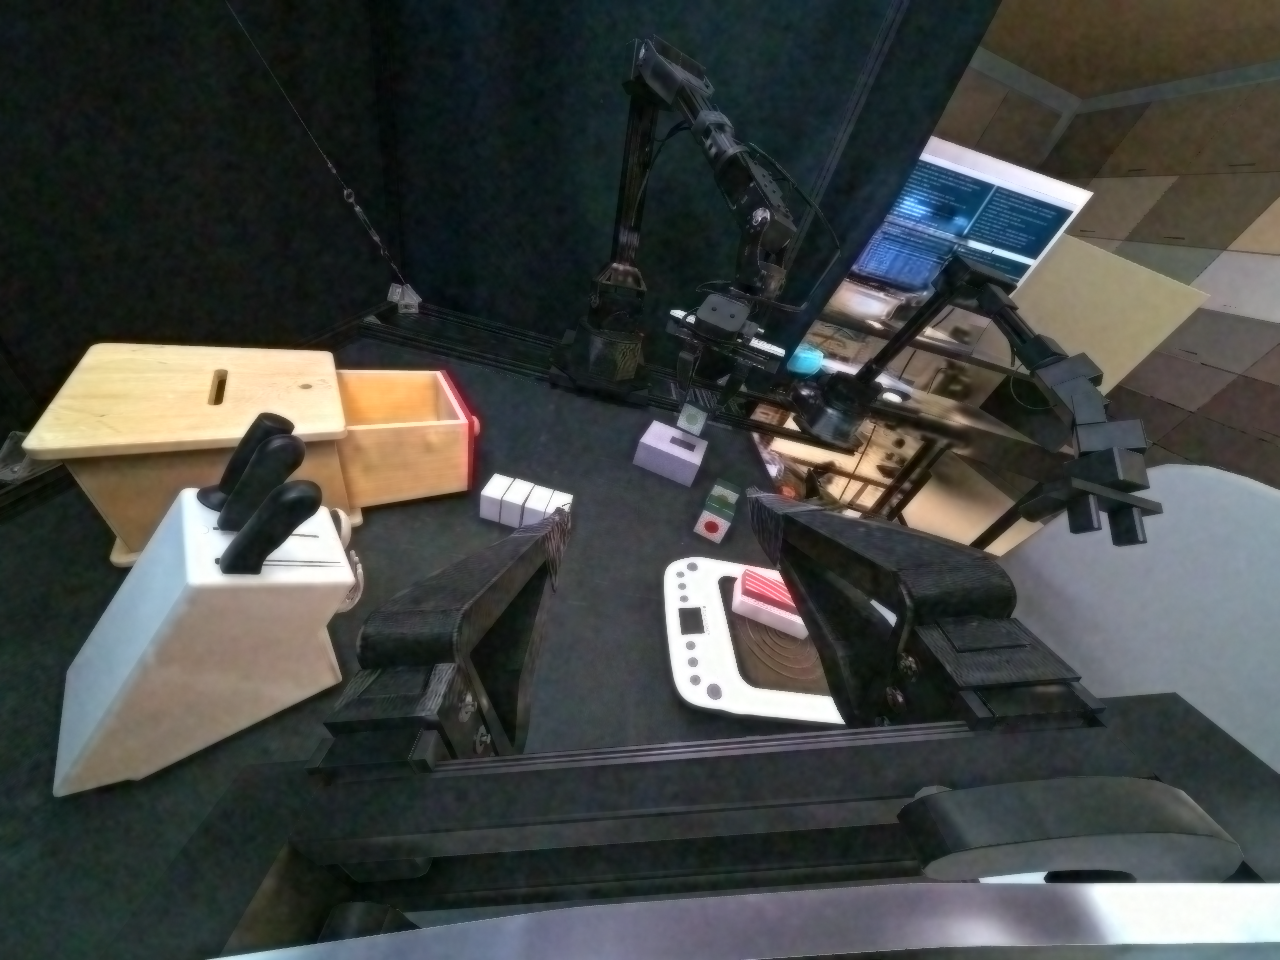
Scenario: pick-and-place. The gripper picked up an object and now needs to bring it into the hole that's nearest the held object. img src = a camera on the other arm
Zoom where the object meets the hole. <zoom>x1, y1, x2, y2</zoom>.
<zoom>640, 370, 740, 470</zoom>
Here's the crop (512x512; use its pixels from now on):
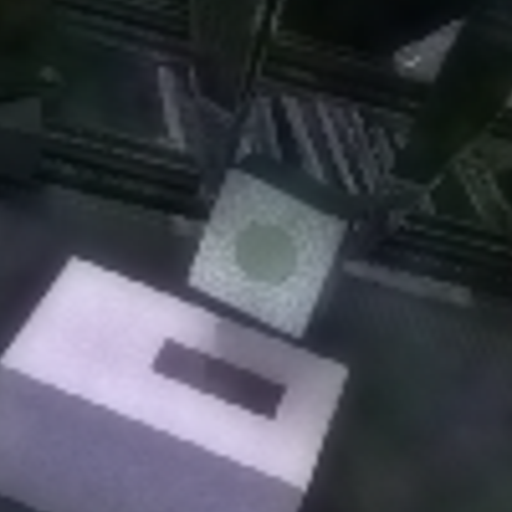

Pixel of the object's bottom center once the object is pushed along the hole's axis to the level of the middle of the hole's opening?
[220, 385]

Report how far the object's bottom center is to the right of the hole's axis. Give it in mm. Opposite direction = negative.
+1.3

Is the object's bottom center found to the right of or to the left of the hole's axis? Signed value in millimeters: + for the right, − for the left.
+1.3

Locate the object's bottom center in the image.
[254, 302]

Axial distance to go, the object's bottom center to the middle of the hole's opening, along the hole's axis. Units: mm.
29.0 mm

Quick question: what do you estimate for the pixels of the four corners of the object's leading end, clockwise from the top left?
[184, 285], [209, 264], [322, 318], [300, 341]

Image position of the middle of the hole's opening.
[218, 378]

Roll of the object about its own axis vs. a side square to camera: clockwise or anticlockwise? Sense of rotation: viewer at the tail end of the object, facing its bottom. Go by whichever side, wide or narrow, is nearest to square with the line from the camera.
Clockwise

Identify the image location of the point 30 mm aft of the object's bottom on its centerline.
[291, 210]

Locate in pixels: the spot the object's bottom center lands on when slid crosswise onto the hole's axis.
[252, 295]

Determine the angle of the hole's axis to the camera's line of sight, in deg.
62.6 deg

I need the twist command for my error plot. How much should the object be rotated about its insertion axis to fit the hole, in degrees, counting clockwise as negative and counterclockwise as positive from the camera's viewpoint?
8.9°

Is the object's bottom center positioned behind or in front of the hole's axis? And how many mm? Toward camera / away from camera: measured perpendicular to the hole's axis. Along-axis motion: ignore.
Unclear from this view: probably between 10.0 mm in front and 5.0 mm behind. A closer look or another angle would help.
